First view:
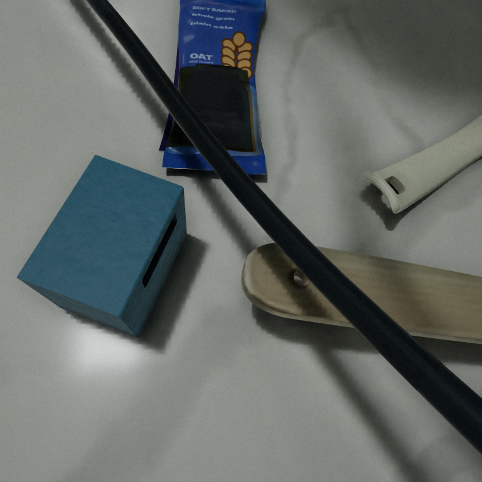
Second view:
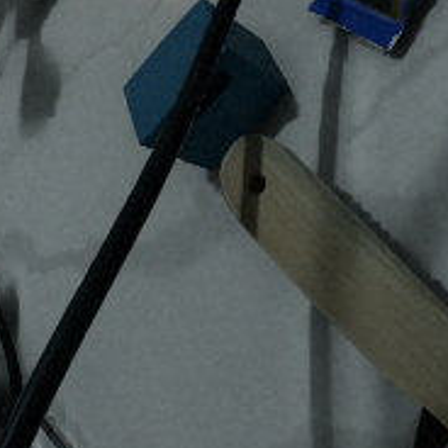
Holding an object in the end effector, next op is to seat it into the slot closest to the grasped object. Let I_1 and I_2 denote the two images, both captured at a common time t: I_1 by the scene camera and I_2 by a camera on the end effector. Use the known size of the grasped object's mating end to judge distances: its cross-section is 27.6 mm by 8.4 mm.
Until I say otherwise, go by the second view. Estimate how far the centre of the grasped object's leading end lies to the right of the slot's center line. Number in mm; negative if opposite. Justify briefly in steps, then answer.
Leading end at (235, 151), slot at (201, 100)
Gap along the axis ≈ 30.4 mm
Pushed straight in, it lands at (209, 95)
Its miss has a component of 9.3 px to the right
Scale that way ≈ 2.65 px/mm
Offset = 9.3 / 2.65 = 3.5 mm
So: 3.5
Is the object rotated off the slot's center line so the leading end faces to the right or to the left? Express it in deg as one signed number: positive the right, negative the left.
-11
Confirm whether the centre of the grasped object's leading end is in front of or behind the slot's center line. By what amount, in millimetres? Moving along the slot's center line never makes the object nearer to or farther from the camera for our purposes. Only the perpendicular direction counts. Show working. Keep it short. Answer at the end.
The second view: leading end at (235, 151), slot at (201, 100)
The first view: leading end at (242, 271), slot at (160, 249)
Let g be the gap along the axis, d the offset away from the second view's camera, and s the offset to the right in the second view
s ≈ 3.5 mm
In the second view it looks 20.9 mm out along the axis: 0.71 g + 0.71 d - 0.01 s = 20.9
In the first view it looks 30.1 mm out along the axis: 0.97 g + 0.16 d + 0.17 s = 30.1
Solving: g = 30.6 mm, d = -1.1 mm
So: in front, 1.1 mm
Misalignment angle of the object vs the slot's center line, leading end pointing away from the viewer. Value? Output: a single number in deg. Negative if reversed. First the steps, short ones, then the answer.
If it were straight, the object would be seen about 51° from end-on
It's seen about 48° from end-on
Its tail end leans 51 - 48 = 3° toward the viewer, so its leading end points away from the viewer
So: 3
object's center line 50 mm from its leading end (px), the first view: (373, 294)
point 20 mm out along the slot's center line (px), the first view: (212, 268)
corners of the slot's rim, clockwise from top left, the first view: (175, 211), (177, 222), (145, 288), (141, 281)
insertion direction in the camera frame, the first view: [-0.94, -0.35, 0.04]
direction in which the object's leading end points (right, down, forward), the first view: [-0.98, -0.18, -0.06]
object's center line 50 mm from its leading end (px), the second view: (318, 245)
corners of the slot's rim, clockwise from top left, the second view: (218, 68), (235, 78), (186, 130), (169, 123)
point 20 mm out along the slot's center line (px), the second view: (217, 136)
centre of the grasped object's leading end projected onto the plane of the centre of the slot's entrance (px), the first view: (164, 242)
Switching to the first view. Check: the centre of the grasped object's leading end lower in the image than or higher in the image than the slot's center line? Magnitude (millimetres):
higher, 3.0 mm
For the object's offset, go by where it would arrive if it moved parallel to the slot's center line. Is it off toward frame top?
Yes
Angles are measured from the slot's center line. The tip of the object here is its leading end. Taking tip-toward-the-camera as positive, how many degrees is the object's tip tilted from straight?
5 degrees
